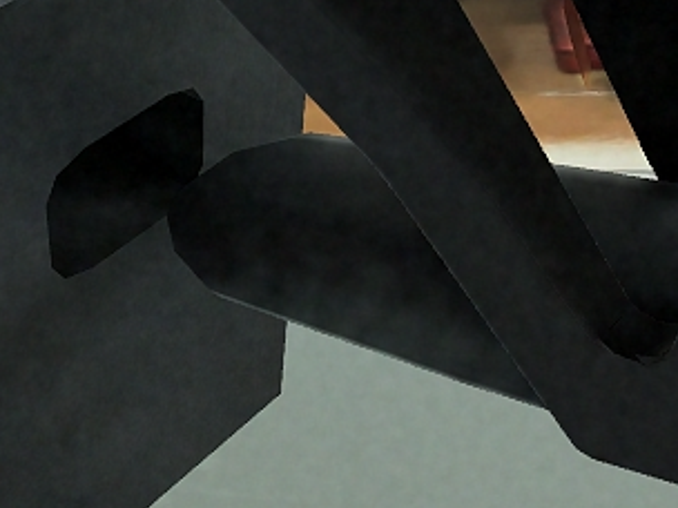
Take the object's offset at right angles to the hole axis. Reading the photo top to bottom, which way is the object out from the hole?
Toward the top

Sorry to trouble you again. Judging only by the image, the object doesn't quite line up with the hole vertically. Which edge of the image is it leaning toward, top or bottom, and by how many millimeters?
Top, 3 mm

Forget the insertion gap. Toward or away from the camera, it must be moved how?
Toward the camera

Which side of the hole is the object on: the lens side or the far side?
the far side

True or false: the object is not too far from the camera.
False

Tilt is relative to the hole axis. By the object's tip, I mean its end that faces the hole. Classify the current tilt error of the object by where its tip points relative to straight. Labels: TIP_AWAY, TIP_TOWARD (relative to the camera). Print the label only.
TIP_AWAY

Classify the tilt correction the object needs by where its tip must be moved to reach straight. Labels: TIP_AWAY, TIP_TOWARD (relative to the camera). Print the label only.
TIP_TOWARD

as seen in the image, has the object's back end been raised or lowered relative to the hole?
it's been raised.
